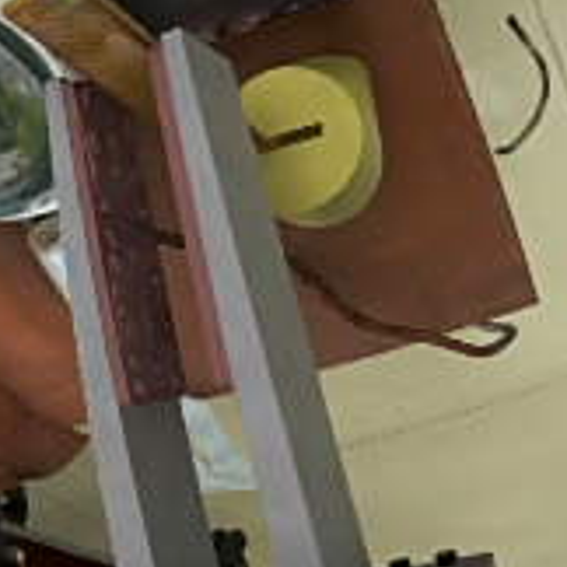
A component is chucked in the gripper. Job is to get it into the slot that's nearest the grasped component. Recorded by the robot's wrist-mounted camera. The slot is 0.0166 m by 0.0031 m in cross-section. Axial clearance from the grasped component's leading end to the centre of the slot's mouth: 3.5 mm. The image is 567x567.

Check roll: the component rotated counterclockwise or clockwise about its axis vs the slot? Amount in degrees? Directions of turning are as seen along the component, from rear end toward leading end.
1 degree counterclockwise
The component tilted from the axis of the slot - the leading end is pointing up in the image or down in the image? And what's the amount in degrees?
10 degrees down
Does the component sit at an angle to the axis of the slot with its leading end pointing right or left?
Right
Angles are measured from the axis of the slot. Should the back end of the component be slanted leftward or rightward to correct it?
It should be slanted rightward.
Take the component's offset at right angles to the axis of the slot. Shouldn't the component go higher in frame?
Yes
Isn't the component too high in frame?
No
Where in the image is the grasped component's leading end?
(243, 159)
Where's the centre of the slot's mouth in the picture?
(287, 139)
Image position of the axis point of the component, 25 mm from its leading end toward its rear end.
(188, 116)
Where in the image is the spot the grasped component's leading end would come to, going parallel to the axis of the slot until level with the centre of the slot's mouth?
(248, 161)
